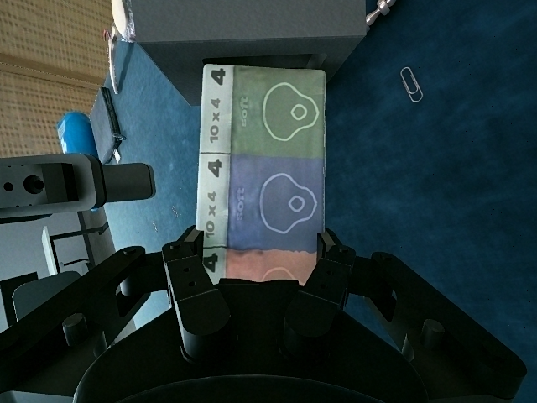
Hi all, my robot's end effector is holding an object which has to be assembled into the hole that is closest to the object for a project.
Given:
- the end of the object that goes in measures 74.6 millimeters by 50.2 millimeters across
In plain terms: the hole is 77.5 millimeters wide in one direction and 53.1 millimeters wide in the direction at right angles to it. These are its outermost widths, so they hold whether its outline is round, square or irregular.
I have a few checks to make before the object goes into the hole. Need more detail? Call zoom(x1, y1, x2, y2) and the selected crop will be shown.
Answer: zoom(70, 0, 380, 310)
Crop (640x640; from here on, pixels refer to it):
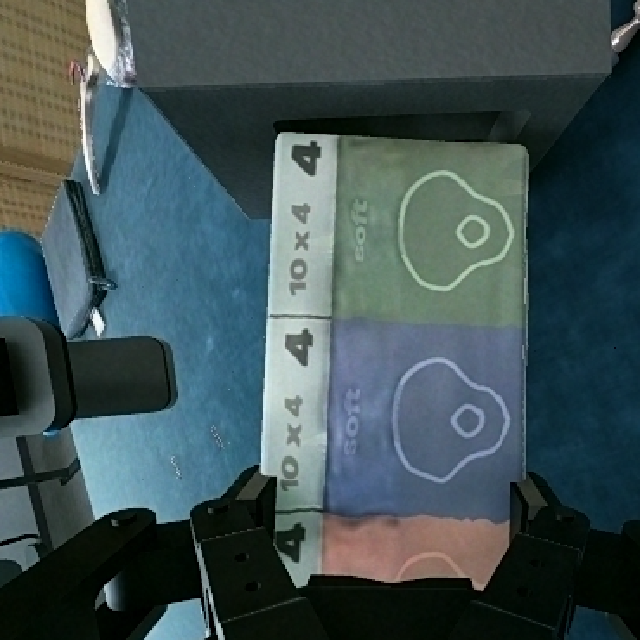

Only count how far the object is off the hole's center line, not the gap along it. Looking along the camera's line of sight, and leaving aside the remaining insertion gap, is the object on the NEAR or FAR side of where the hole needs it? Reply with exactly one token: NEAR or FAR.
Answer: NEAR

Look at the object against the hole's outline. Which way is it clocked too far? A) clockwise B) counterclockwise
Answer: B

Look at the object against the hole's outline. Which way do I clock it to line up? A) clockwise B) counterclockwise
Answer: A

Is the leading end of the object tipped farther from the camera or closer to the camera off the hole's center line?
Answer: Farther

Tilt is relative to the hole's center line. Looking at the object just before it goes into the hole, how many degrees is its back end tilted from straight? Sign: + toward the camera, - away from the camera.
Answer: +9°

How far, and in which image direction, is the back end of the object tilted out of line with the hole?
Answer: 6° to the left

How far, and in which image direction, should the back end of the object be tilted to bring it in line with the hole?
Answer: 6° to the right

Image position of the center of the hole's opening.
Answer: (399, 155)

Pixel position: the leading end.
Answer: (401, 179)

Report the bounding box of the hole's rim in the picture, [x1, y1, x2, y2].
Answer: [270, 109, 534, 189]

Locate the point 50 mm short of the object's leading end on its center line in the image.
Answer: (397, 324)

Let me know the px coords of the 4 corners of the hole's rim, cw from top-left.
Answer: (270, 119), (534, 109), (489, 180), (299, 189)

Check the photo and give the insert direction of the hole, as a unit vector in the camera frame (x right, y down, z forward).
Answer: [-0.08, -0.99, -0.11]

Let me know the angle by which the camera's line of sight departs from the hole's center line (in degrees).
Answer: 67°

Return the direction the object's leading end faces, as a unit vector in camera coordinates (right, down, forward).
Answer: [0.03, -1.00, 0.04]

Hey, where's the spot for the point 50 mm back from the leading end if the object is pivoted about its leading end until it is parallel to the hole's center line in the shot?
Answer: (412, 327)

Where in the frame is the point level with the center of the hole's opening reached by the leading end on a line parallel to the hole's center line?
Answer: (399, 149)
